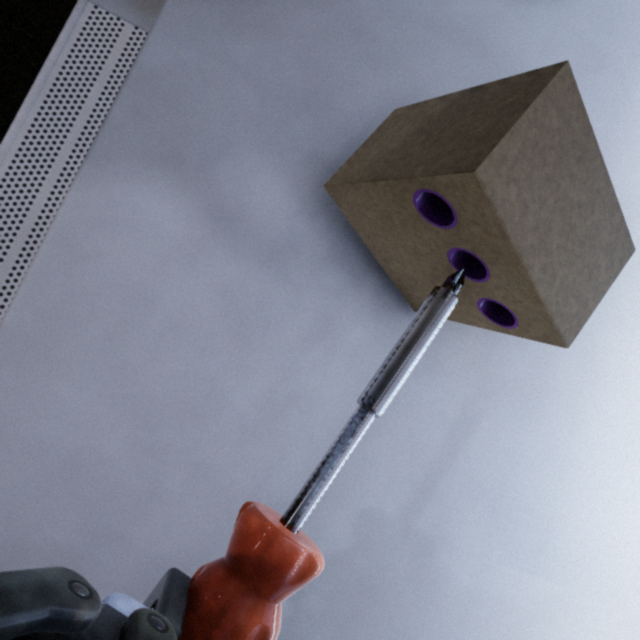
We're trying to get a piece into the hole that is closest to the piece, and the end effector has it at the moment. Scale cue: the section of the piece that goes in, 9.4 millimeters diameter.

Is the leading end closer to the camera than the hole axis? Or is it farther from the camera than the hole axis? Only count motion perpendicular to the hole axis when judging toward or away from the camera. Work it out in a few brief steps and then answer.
Leading end at [463, 269], hole at [468, 265]
Gap along the axis ≈ 5.3 mm
Pushed straight in, it lands at [472, 258]
Its miss has a component of 7.9 px closer to the camera
Scale that way ≈ 1.45 px/mm
Offset = 7.9 / 1.45 = 5.4 mm
Answer: closer
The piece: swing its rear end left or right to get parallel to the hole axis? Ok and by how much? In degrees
left, 4 deg
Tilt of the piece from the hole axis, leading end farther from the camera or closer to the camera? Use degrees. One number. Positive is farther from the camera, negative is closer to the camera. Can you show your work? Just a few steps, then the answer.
If it were straight, the piece would be seen about 62° from end-on
It's seen about 64° from end-on
Its rear end leans 64 - 62 = 2° farther from the camera, so its leading end points closer to the camera
Answer: -2
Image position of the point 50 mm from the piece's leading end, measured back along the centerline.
[383, 387]
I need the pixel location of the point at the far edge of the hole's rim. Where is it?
[461, 273]
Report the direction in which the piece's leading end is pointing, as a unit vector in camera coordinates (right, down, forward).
[0.58, -0.79, 0.21]
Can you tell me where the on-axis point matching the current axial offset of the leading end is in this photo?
[459, 275]
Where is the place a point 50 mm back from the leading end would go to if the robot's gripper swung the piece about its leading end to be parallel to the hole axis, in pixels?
[375, 380]
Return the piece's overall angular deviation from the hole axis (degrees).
4 deg
